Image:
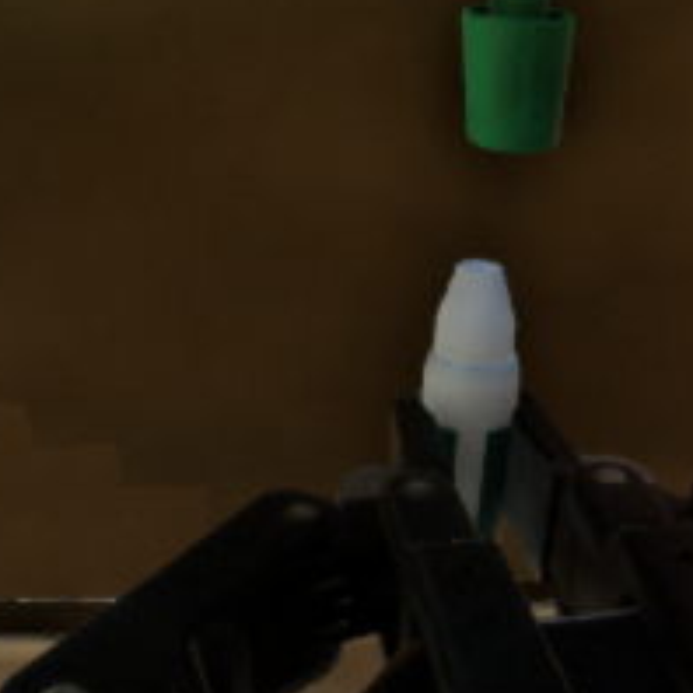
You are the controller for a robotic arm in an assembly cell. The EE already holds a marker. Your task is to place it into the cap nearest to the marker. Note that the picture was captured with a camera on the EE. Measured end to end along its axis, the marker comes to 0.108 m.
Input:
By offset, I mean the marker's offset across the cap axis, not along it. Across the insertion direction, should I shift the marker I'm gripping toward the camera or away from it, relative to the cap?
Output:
I should shift it away from the camera.
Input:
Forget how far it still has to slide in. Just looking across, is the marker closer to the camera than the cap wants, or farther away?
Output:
closer
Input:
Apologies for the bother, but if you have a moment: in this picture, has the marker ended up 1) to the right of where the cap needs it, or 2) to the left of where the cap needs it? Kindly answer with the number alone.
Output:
2
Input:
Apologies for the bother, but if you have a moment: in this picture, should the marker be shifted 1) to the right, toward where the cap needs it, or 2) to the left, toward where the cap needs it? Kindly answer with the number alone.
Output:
1
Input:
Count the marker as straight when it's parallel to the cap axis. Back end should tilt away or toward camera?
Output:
away
